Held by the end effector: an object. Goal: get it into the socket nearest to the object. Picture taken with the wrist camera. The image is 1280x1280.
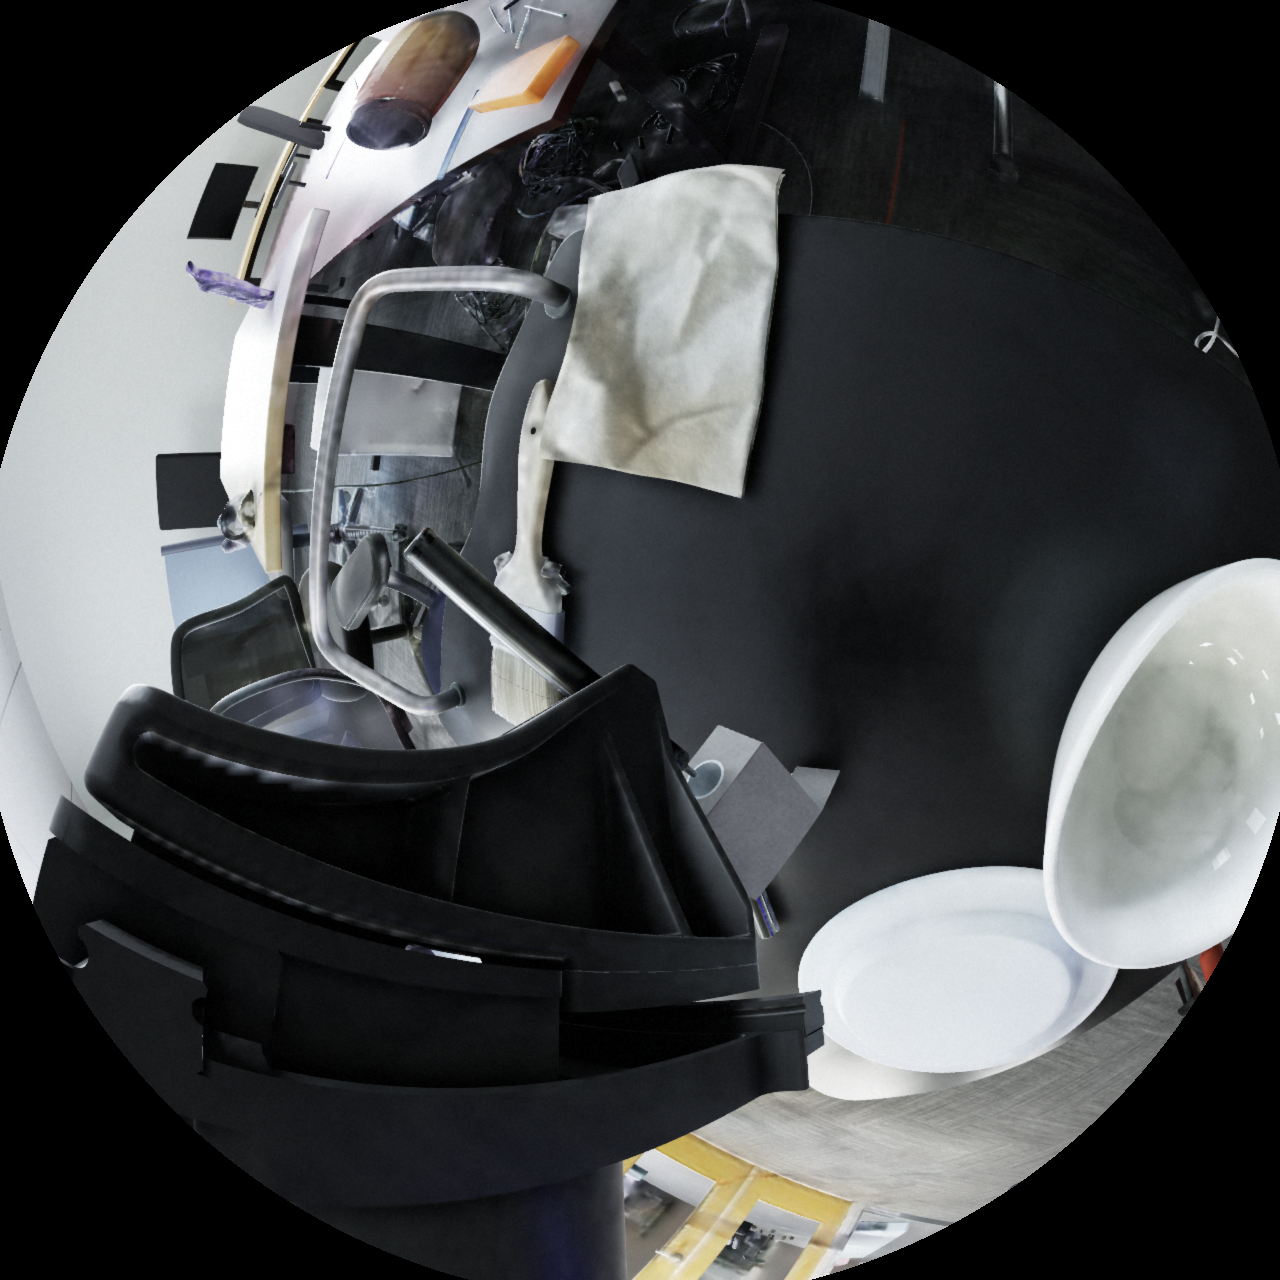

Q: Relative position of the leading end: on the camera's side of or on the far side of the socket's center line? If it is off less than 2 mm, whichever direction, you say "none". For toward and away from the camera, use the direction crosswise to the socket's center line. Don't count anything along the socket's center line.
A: Far side

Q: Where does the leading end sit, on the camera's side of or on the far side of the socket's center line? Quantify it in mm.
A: 3.9 mm to the far side

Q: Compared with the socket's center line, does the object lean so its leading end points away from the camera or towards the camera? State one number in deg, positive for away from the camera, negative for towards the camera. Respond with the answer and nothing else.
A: 4

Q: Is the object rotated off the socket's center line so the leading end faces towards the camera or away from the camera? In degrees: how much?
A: 4° away
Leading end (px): (695, 775)
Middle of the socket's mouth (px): (704, 779)
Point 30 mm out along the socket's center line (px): (644, 723)
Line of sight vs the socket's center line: 49°
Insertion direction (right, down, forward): [0.62, 0.67, 0.40]
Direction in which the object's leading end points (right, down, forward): [0.63, 0.61, 0.47]
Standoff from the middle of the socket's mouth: 0.3 mm
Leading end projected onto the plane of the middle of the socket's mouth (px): (696, 775)
